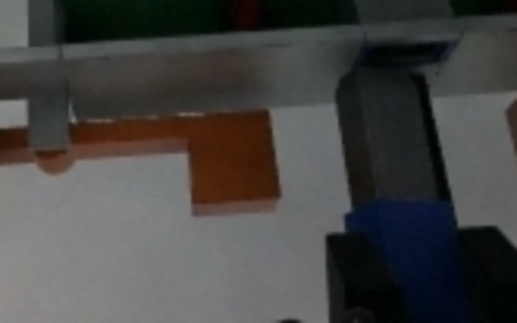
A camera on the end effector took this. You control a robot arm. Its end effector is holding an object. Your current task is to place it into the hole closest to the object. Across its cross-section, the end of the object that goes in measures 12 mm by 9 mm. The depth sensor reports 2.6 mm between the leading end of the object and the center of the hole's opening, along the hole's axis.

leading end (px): (372, 73)
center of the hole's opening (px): (404, 55)
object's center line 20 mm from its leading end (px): (392, 189)
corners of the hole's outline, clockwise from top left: (373, 48), (446, 43), (434, 62), (364, 66)
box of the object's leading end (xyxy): [334, 64, 410, 82]
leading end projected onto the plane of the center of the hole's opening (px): (369, 59)

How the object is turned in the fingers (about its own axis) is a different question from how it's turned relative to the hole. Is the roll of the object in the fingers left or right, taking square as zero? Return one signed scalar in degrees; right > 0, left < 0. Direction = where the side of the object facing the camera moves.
20.6

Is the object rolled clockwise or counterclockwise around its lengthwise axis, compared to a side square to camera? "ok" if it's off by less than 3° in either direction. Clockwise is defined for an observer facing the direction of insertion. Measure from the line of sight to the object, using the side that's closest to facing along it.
clockwise

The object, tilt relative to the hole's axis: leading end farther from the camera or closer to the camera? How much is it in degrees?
0.7° farther

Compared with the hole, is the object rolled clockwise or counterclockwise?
clockwise

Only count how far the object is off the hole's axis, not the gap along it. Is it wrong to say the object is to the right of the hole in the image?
Yes
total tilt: 0.9°
